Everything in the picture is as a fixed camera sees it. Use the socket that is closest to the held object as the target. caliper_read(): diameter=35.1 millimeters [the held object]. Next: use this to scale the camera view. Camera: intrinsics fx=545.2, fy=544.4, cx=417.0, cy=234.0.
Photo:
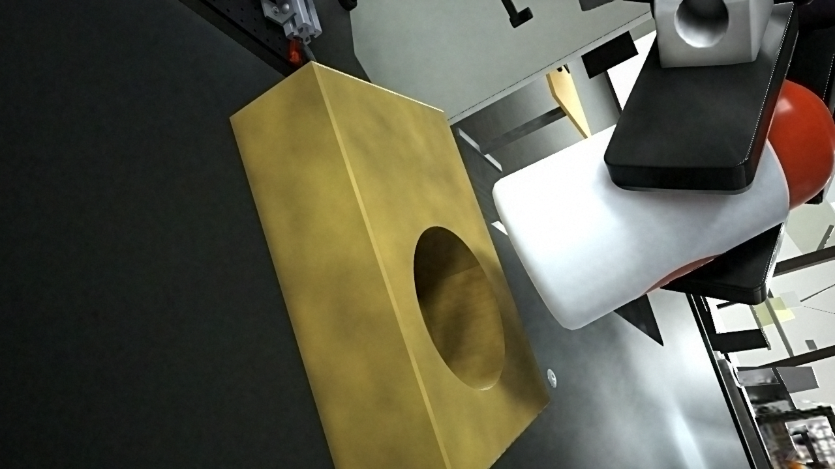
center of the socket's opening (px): (463, 304)
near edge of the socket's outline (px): (423, 320)
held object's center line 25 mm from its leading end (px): (638, 202)
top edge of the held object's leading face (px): (490, 188)
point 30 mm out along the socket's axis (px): (596, 258)
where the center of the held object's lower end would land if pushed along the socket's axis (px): (465, 281)
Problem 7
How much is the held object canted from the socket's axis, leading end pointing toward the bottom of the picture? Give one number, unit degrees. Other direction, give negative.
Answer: 7
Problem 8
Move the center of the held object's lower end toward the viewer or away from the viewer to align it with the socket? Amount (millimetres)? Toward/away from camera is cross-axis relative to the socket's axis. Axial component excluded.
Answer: 5.2 mm toward
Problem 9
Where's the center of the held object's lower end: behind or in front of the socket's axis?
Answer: behind
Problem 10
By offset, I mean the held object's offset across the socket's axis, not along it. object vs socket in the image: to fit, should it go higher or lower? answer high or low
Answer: low
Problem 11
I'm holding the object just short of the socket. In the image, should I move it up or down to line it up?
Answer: down
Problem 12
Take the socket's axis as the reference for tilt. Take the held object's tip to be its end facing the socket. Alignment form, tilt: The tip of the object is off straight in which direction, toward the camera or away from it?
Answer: The tip is off straight by 13° toward the camera.
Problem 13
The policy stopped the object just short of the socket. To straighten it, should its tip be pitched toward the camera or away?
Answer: Its tip should be pitched away from the camera.
